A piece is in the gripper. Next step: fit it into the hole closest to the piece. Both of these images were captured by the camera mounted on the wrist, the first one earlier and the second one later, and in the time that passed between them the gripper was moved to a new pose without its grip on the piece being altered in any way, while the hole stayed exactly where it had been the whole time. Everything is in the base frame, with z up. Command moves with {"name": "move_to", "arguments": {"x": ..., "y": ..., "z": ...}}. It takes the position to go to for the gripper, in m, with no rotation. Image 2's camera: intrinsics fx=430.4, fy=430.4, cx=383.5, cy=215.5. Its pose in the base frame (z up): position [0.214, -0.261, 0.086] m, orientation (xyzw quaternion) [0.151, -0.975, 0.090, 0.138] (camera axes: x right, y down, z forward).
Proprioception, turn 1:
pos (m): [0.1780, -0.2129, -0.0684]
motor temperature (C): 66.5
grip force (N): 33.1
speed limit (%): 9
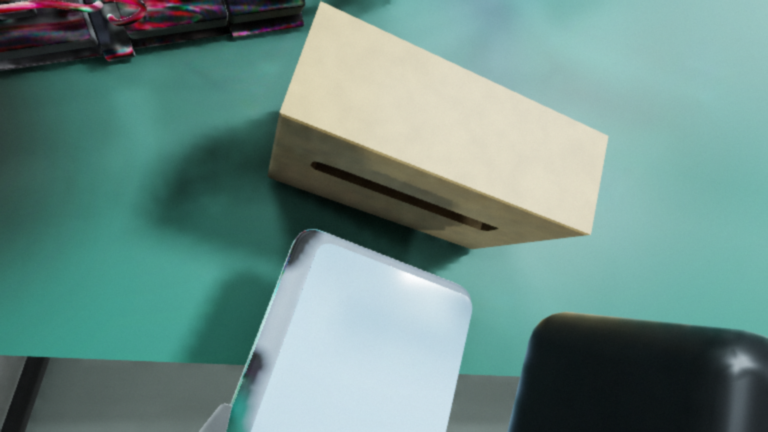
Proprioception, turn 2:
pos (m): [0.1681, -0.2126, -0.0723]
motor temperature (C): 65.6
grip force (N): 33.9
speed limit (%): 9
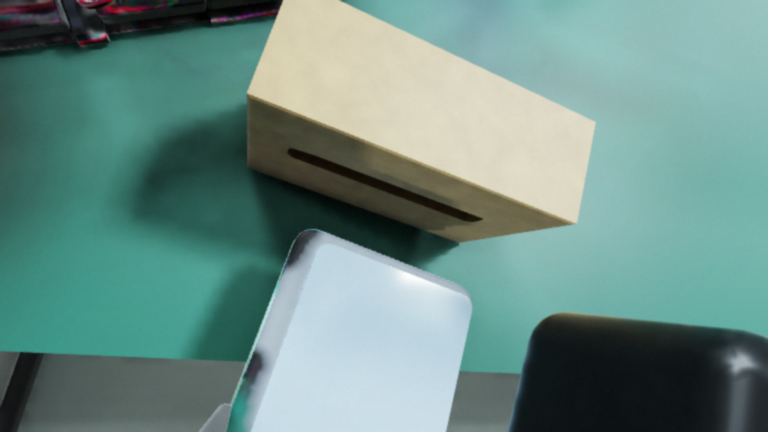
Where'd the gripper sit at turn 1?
[0.1780, -0.2129, -0.0684]
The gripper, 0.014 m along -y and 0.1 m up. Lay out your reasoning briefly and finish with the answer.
Now at [0.1681, -0.2126, -0.0723]
Move by [0.0000, -0.0140, 0.1000]
x: 0.1681 + 0.0000 = 0.1681
y: -0.2126 - 0.0140 = -0.2266
z: -0.0723 + 0.1000 = 0.0277
Answer: {"name": "move_to", "arguments": {"x": 0.1681, "y": -0.2266, "z": 0.0277}}
